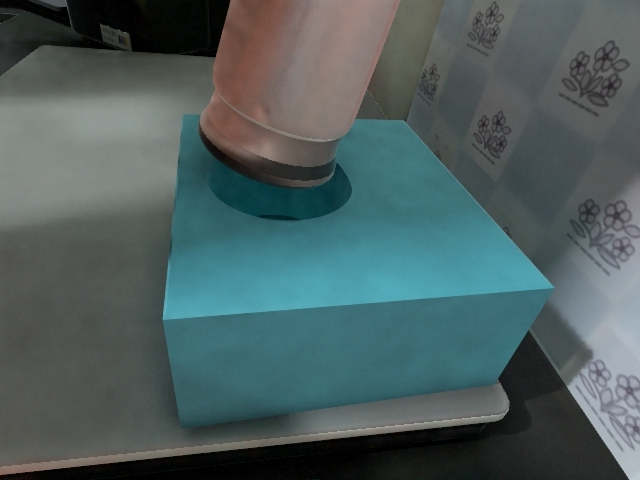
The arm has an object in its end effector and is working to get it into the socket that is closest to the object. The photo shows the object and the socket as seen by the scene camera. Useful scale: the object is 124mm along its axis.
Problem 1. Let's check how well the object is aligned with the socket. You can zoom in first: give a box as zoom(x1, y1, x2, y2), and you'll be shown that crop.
zoom(140, 0, 520, 380)
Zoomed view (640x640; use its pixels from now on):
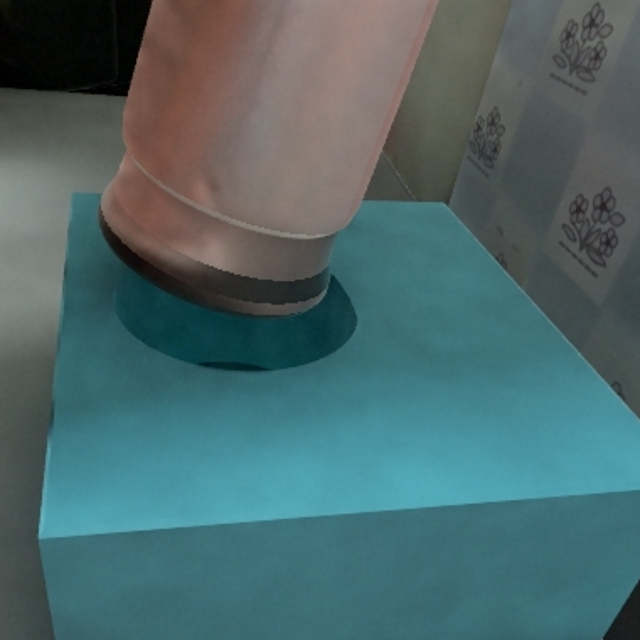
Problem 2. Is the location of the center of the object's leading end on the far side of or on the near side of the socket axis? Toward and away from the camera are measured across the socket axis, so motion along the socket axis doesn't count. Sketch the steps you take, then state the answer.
Bottom at (215, 252), socket at (238, 298)
Gap along the axis ≈ 6.5 mm
Pushed straight in, it lands at (213, 281)
Its miss has a component of 15.3 px to the far side
Scale that way ≈ 2.44 px/mm
Offset = 15.3 / 2.44 = 6.3 mm
So: far side
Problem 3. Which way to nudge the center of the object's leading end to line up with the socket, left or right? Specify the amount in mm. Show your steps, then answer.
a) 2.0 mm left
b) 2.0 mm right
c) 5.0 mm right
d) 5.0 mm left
Bottom at (215, 252), socket at (238, 298)
Gap along the axis ≈ 6.5 mm
Pushed straight in, it lands at (213, 281)
Its miss has a component of 25.1 px left
Scale that way ≈ 5.02 px/mm
Offset = 25.1 / 5.02 = 5.0 mm
So: c
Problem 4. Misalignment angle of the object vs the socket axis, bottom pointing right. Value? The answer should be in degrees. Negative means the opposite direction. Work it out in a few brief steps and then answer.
Bottom at (215, 252)
30 mm back along its center line: (264, 102)
If it were straight, that would be at (221, 92)
The difference has a component of 43.7 px right
At about 5.8 px/mm, that's 43.7 / 5.8 = 7.5 mm
Its upper end leans asin(7.5 / 30) = 14° that way, so its bottom points left
So: -14
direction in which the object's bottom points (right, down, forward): [-0.36, 0.75, 0.55]
